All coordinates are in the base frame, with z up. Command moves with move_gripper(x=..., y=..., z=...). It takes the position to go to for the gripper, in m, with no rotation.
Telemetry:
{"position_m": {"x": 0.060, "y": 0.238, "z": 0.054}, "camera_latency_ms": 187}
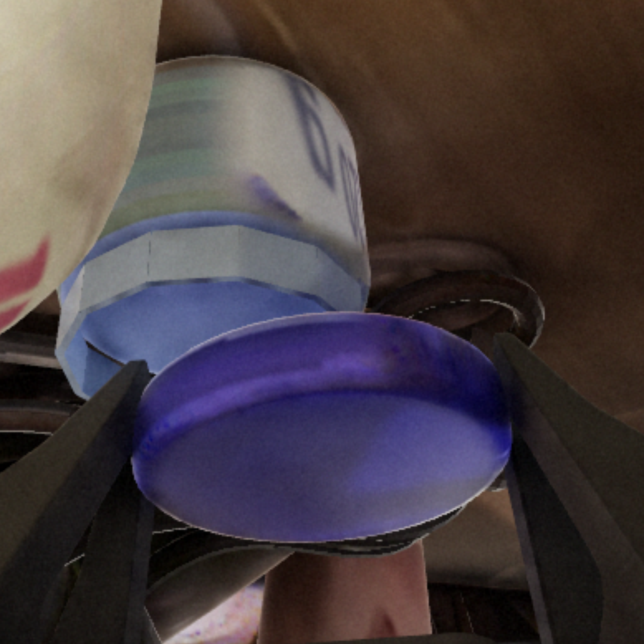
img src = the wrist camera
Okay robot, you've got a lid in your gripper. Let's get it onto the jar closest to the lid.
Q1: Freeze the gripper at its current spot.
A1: move_gripper(x=0.060, y=0.238, z=0.054)
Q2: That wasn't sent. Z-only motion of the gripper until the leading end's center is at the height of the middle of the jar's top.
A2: move_gripper(x=0.060, y=0.238, z=0.043)
